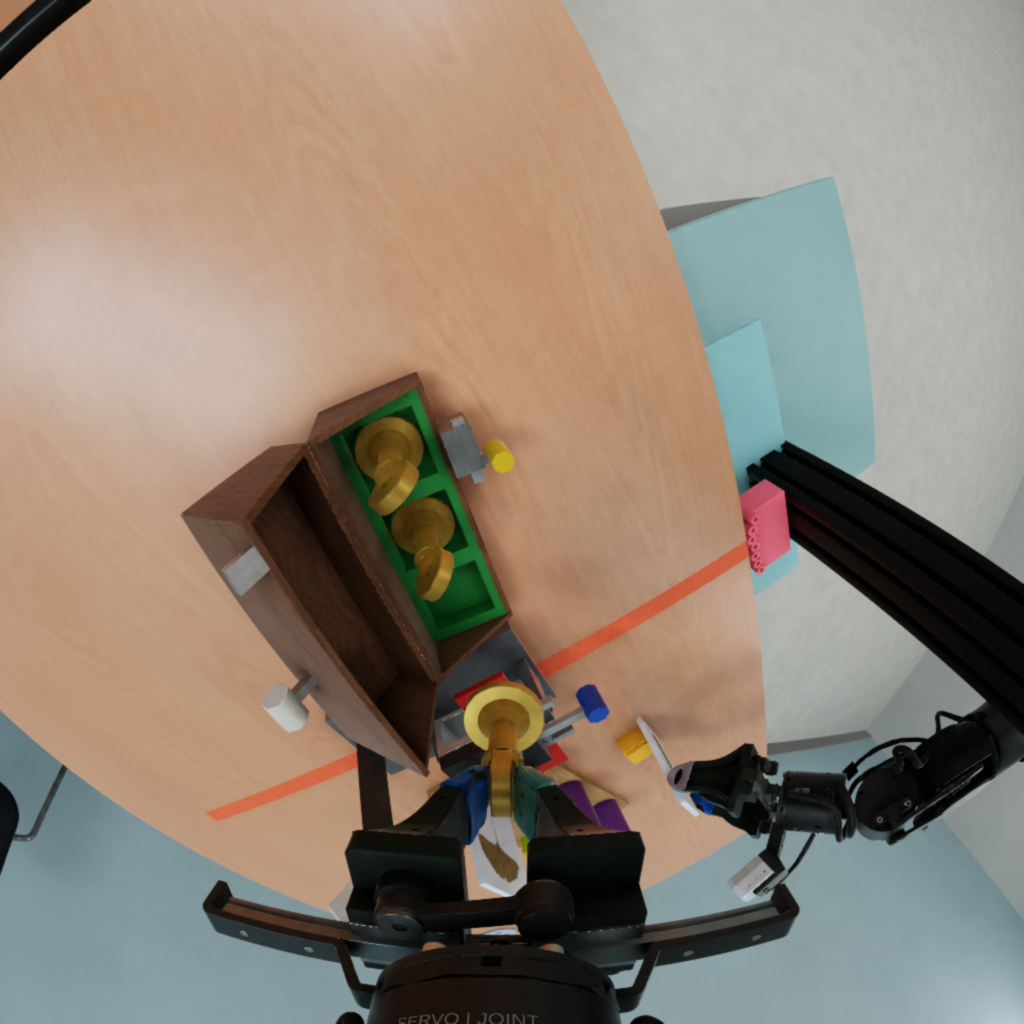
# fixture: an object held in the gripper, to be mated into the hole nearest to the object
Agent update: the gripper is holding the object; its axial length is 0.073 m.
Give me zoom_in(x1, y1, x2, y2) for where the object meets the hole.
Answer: zoom_in(300, 450, 720, 870)
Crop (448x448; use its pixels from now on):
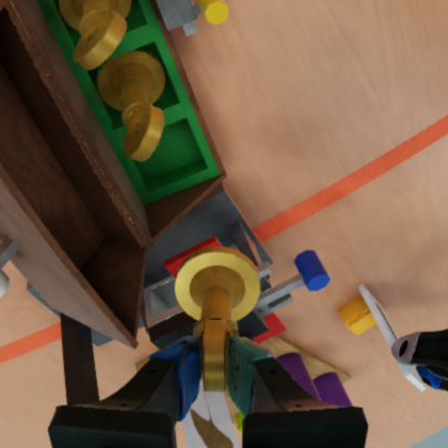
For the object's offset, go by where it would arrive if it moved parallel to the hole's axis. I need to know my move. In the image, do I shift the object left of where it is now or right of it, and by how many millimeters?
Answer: Left of it, 6.0 mm
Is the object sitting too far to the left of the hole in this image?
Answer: No
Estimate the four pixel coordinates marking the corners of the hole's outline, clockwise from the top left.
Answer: [119, 143], [186, 116], [208, 168], [146, 193]
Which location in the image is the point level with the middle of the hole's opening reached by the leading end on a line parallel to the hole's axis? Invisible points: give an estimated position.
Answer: [175, 156]
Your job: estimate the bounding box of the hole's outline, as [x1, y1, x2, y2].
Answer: [119, 116, 208, 193]
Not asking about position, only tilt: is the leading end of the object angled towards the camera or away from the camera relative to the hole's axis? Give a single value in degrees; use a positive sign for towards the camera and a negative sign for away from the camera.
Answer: -25
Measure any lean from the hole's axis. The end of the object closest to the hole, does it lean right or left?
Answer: It leans right.
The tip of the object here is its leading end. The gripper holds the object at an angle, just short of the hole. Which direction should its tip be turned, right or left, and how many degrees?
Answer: Left, 10 degrees
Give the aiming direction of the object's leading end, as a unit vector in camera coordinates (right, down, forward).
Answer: [0.00, -0.09, 1.00]
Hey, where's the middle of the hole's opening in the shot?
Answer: [165, 156]
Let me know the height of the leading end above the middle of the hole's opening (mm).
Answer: 105.6 mm
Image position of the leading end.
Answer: [217, 283]
